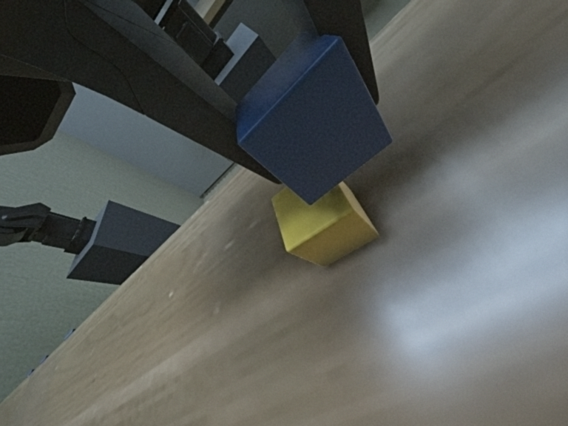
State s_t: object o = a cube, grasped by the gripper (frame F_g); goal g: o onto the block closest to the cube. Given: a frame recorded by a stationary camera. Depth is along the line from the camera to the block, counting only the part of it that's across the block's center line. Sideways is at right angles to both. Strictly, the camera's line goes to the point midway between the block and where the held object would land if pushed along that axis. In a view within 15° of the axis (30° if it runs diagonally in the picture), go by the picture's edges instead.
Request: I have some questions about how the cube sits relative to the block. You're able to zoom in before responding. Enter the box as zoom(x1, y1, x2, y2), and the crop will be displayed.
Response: zoom(190, 0, 540, 350)
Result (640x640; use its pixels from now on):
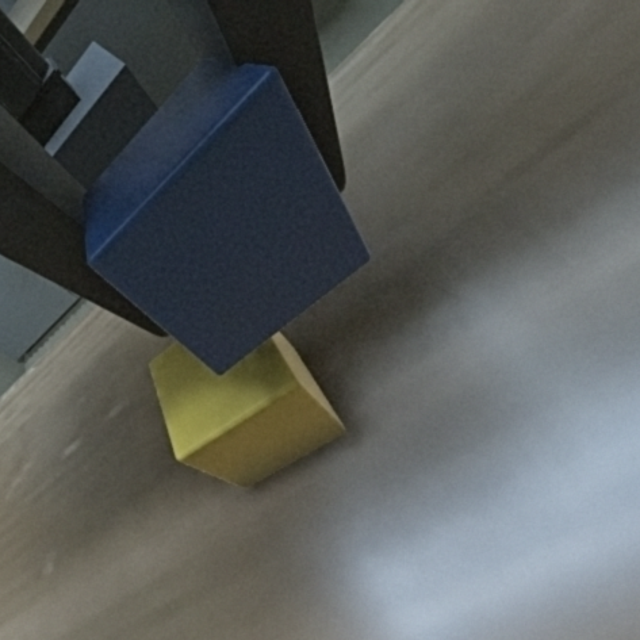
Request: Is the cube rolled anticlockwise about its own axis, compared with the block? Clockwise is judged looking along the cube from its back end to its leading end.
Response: yes
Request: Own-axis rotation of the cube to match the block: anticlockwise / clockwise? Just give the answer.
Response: clockwise
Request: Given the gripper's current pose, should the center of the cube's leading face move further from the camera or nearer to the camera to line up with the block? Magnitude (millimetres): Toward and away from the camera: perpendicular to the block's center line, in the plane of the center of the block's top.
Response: further, 5.8 mm
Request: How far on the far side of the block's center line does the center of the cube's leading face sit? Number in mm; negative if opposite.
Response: -5.8
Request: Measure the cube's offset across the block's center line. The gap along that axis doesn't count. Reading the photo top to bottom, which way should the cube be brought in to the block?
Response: Toward the bottom
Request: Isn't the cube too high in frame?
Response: Yes
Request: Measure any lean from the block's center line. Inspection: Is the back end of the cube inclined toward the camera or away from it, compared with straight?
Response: The back end is inclined 8° away from the camera.
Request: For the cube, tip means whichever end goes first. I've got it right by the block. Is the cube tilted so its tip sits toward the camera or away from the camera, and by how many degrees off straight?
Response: Tip toward the camera, 8°
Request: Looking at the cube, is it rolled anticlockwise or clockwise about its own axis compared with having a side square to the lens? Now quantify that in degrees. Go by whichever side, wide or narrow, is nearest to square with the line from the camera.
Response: 0°
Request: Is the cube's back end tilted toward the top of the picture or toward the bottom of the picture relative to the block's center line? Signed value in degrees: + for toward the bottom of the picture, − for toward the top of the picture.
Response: -2
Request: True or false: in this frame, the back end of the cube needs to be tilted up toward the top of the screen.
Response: False
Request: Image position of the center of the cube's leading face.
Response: [260, 284]
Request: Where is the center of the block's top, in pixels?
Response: [209, 371]
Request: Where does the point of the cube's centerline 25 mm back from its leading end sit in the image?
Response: [155, 155]
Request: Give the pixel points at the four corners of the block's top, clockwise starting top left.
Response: [146, 362], [241, 286], [299, 383], [174, 463]
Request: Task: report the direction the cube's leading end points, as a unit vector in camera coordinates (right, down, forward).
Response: [0.65, 0.47, 0.60]
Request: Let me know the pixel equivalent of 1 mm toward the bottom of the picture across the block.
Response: 5.0
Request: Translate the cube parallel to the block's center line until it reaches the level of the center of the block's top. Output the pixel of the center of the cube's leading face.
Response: [289, 320]
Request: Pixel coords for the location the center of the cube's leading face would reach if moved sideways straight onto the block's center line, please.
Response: [173, 344]
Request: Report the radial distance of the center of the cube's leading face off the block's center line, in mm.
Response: 18.0 mm
